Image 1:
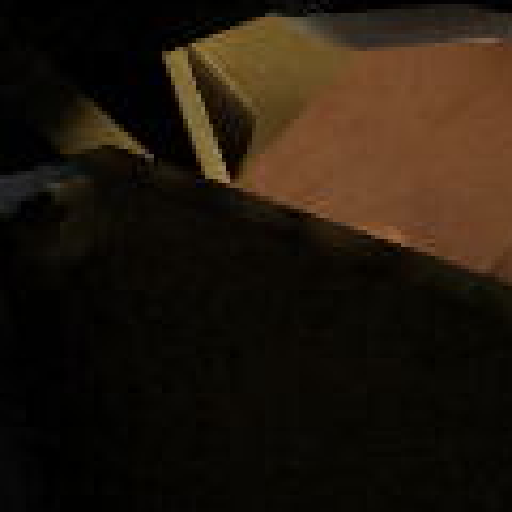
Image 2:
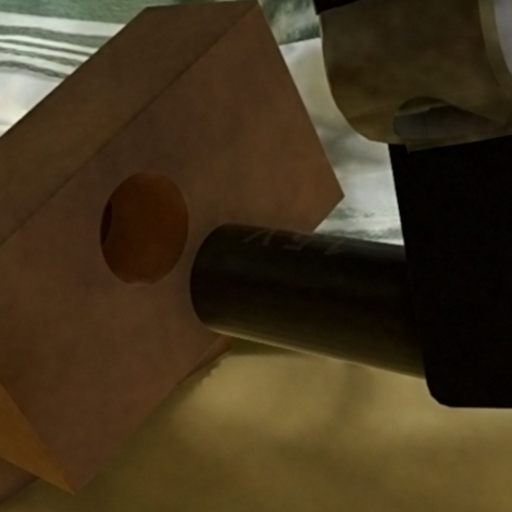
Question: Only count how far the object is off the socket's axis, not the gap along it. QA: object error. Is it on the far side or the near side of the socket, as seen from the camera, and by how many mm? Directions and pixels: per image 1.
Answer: Far side, 6.0 mm
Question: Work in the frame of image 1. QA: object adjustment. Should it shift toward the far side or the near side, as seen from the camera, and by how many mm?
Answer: Near side, 6.0 mm
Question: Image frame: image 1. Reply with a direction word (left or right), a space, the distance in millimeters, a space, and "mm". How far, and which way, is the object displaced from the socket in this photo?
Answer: left 1.9 mm
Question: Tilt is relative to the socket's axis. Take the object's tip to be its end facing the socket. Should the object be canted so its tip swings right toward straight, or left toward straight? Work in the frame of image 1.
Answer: Left
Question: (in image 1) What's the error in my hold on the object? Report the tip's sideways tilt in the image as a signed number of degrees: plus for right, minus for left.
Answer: 5°
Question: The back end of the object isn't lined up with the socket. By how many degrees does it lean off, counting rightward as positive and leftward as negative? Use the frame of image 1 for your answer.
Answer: -5°
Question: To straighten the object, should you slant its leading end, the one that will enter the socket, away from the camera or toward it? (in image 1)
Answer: away
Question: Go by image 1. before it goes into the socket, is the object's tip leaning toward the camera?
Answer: yes
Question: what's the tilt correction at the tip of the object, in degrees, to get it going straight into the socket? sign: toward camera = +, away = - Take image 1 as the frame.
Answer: -2°
